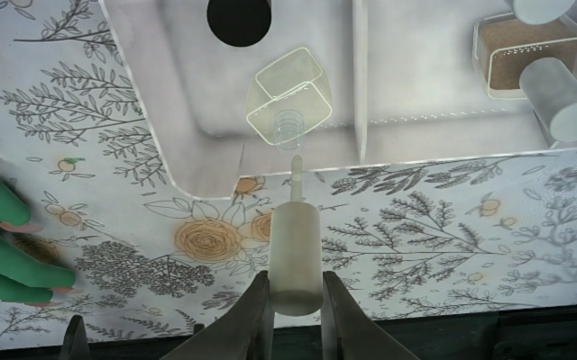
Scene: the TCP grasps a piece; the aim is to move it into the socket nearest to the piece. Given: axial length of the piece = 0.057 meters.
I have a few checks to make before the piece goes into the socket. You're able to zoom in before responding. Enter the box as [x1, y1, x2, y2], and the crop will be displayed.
[220, 100, 340, 220]
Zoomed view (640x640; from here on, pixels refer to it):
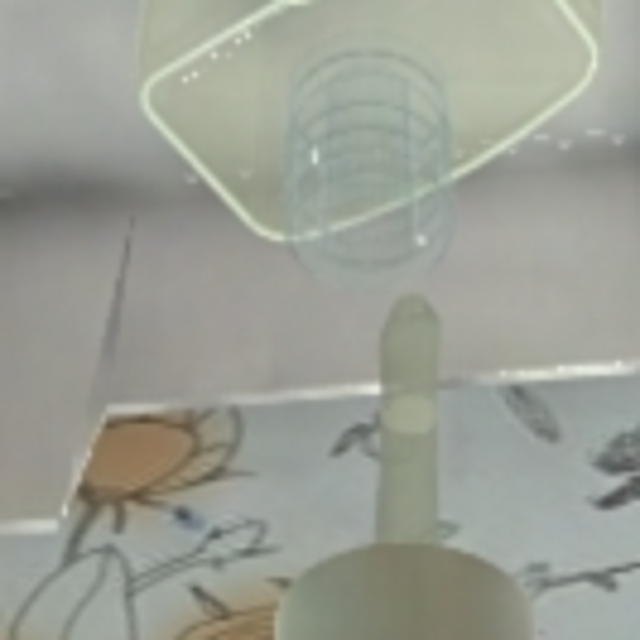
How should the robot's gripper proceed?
Tilt the piece's rear end 3 degrees towards the camera, pivoting on its leading end. Move the piece 0.003 m left and 0.003 m towards the camera. Then push it straight in.
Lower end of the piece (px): (410, 304)
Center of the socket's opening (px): (369, 234)
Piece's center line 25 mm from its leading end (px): (406, 598)
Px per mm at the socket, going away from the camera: 11.6
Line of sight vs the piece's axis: 44 degrees
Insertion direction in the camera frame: [0.00, -0.70, 0.72]
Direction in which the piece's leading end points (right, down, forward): [0.02, -0.73, 0.68]
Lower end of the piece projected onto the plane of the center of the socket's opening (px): (409, 265)
